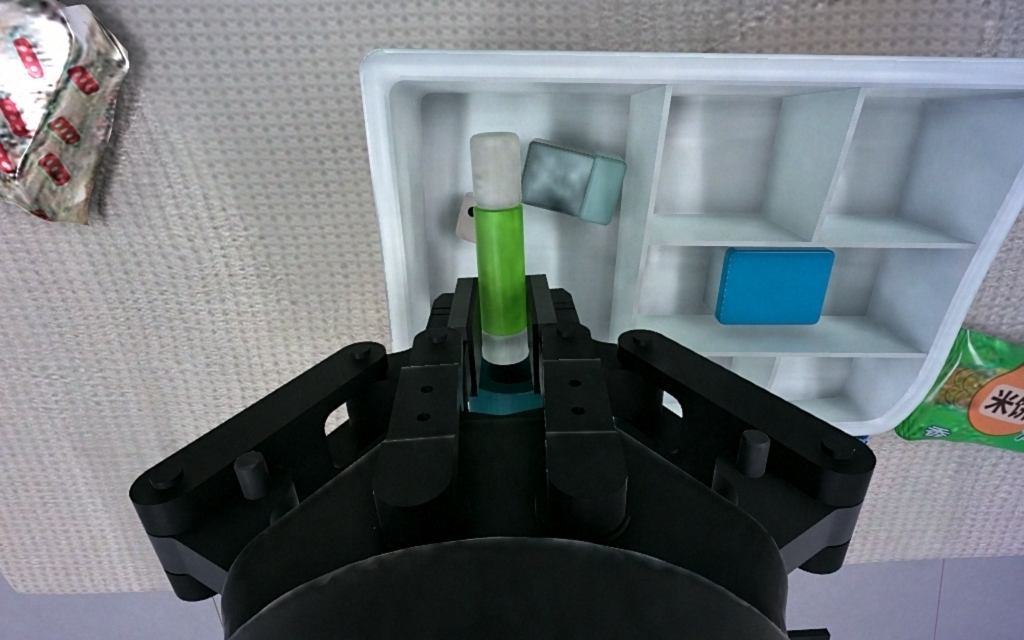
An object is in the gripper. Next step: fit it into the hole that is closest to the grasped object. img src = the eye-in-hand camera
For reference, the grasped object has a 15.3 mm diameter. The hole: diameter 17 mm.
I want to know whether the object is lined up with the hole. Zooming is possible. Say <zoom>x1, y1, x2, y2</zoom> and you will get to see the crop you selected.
<zoom>370, 130, 650, 410</zoom>
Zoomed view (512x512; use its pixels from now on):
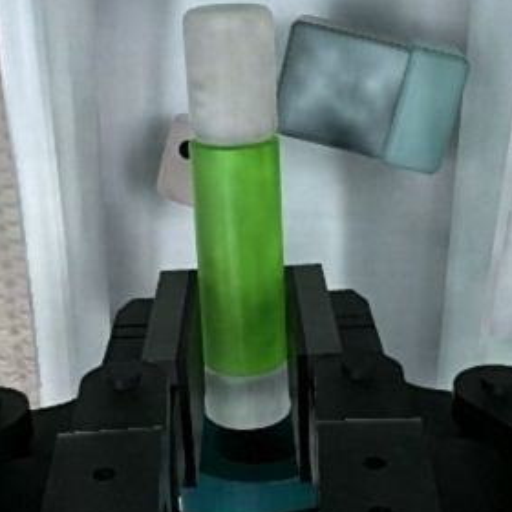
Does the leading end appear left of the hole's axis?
Yes
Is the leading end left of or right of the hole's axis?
Left
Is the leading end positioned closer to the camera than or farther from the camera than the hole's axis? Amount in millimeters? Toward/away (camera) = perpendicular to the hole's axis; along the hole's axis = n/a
Farther, 4 mm
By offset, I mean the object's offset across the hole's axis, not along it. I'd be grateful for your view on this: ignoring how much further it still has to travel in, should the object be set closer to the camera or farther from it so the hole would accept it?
closer
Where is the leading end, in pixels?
(248, 410)
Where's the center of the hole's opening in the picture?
(259, 440)
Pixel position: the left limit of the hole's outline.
(212, 442)
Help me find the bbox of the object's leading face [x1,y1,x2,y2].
[205, 391, 290, 430]
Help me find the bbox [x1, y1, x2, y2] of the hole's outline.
[212, 418, 306, 464]
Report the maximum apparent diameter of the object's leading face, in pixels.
84 px
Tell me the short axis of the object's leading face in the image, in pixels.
39 px
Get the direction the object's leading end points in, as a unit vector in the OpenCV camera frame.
[0.04, 0.91, 0.41]
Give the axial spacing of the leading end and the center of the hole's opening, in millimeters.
4 mm
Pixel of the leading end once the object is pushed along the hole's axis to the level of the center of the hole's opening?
(249, 430)
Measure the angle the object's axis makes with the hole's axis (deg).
0.5°
